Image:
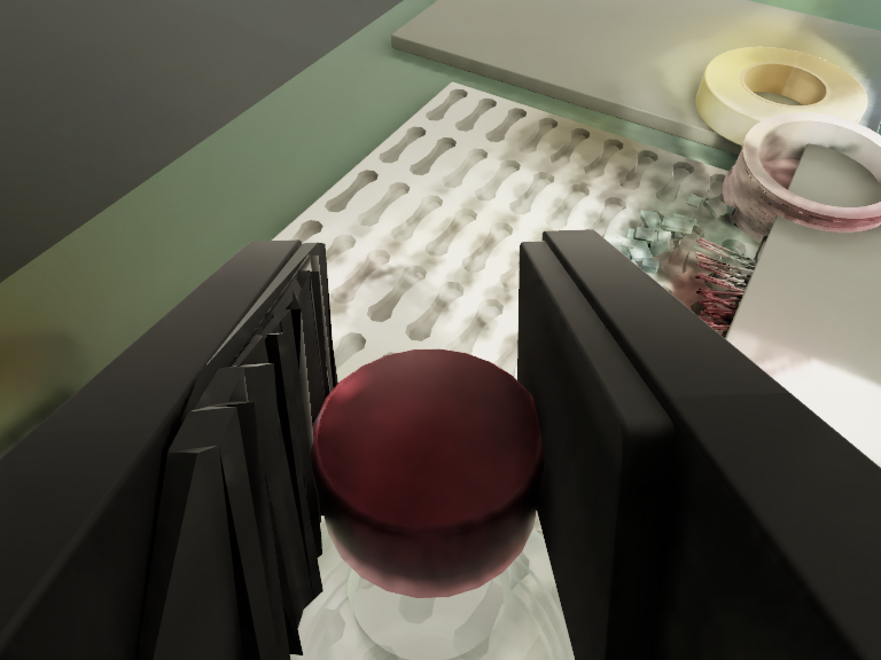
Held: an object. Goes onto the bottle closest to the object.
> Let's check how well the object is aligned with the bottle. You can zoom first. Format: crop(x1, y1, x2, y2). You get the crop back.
crop(210, 250, 620, 660)
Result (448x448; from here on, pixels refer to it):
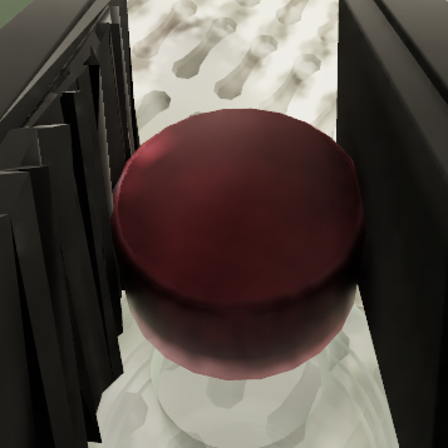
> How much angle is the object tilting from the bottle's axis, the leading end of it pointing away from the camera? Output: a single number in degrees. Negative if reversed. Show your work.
Leading end at (241, 271)
10 mm back along its center line: (239, 217)
If it were straight, that would be at (240, 228)
The difference has a component of 11.4 px further from the camera
At about 8.92 px/mm, that's 11.4 / 8.92 = 1.3 mm
Its top leans asin(1.3 / 10) = 7° that way, so its leading end points nearer to the camera
So: -7
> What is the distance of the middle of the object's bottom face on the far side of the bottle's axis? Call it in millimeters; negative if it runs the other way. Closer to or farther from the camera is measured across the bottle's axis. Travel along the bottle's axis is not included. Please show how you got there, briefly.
Leading end at (241, 271), bottle at (239, 351)
Gap along the axis ≈ 14.0 mm
Pushed straight on, it lands at (242, 319)
Its miss has a component of 31.5 px further from the camera
Scale that way ≈ 8.01 px/mm
Offset = 31.5 / 8.01 = 3.9 mm
So: 3.9
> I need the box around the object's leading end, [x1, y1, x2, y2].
[125, 182, 357, 385]
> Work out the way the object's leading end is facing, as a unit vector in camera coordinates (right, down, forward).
[0.01, 0.73, 0.69]
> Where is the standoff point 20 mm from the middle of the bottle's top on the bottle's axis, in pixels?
(236, 283)
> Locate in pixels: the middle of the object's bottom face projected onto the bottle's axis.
(237, 306)
